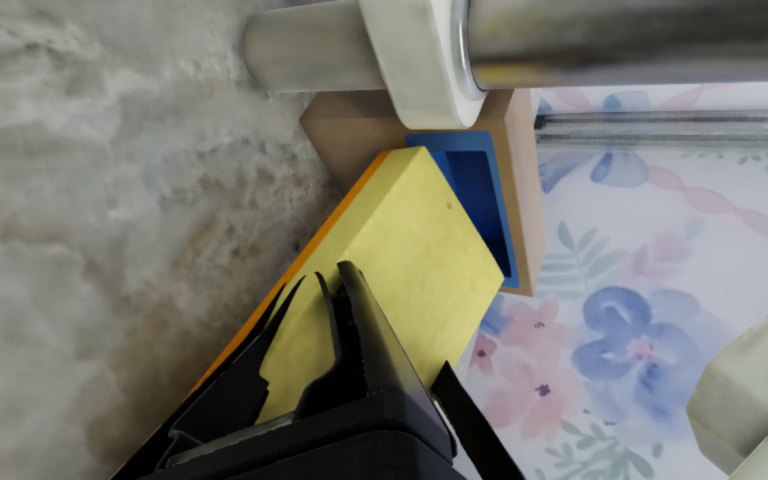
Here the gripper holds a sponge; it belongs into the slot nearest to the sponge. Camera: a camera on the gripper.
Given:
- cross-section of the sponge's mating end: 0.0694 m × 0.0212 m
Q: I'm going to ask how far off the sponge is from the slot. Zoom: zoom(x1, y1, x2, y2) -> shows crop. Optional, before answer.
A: zoom(280, 10, 620, 350)
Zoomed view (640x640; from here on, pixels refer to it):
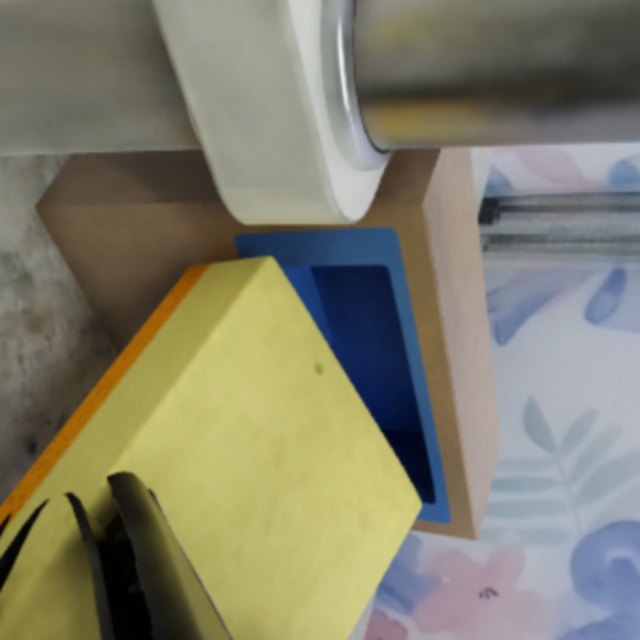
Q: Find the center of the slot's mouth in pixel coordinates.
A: (357, 398)
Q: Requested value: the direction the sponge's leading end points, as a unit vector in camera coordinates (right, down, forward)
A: [0.54, -0.76, 0.36]
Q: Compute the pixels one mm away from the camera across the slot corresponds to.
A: 2.9
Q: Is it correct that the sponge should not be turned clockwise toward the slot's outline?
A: No
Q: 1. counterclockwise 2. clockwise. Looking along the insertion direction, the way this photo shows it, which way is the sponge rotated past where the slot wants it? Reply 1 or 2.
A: 1
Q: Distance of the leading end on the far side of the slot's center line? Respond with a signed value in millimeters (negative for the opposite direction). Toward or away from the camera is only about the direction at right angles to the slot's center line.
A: -5
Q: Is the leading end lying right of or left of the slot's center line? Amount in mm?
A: Left, 8 mm
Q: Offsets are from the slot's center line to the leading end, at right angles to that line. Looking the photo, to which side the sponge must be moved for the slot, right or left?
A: Right
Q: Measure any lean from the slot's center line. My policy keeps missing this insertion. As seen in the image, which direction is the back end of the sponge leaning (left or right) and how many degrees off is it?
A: Left, 11 degrees
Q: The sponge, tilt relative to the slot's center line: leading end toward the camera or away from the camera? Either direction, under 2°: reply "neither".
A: Toward
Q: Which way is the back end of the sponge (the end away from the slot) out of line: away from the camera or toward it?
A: Away from the camera
